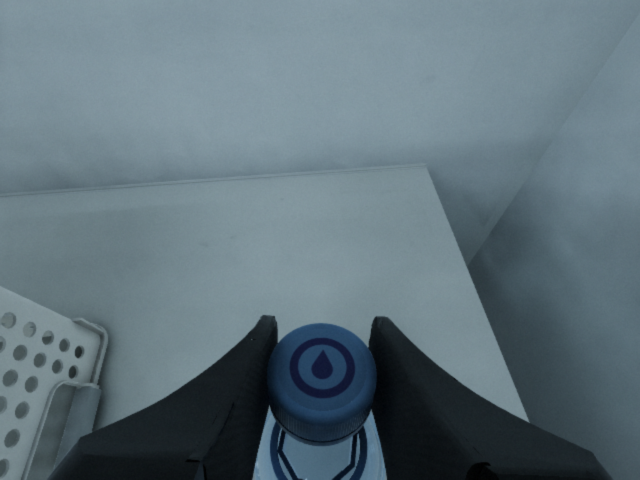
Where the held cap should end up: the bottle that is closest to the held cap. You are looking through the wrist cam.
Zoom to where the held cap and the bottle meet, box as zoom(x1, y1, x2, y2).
zoom(220, 260, 440, 480)
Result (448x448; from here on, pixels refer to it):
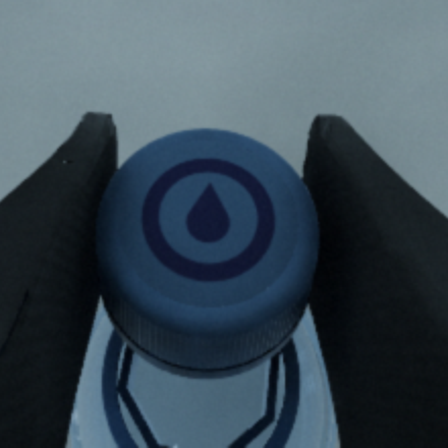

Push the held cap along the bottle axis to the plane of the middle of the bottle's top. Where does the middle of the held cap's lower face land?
(205, 279)

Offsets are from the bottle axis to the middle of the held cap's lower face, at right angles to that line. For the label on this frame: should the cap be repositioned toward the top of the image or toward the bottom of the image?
Bottom

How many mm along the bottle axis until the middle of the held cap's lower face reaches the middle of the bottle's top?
Can't tell exactly from nearly end-on: roughly 2 to 15 mm. A look from the side would help.

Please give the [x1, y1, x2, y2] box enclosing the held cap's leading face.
[99, 171, 309, 380]

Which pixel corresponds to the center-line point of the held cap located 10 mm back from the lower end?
(207, 228)

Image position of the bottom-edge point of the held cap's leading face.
(206, 380)

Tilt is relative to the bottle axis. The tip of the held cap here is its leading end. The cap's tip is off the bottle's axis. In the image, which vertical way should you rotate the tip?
Up

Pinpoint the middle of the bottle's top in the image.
(199, 366)

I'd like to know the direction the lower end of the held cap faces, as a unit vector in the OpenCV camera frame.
[-0.03, 0.78, 0.63]

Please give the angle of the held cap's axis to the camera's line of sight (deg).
26.9°

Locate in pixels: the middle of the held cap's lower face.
(204, 263)
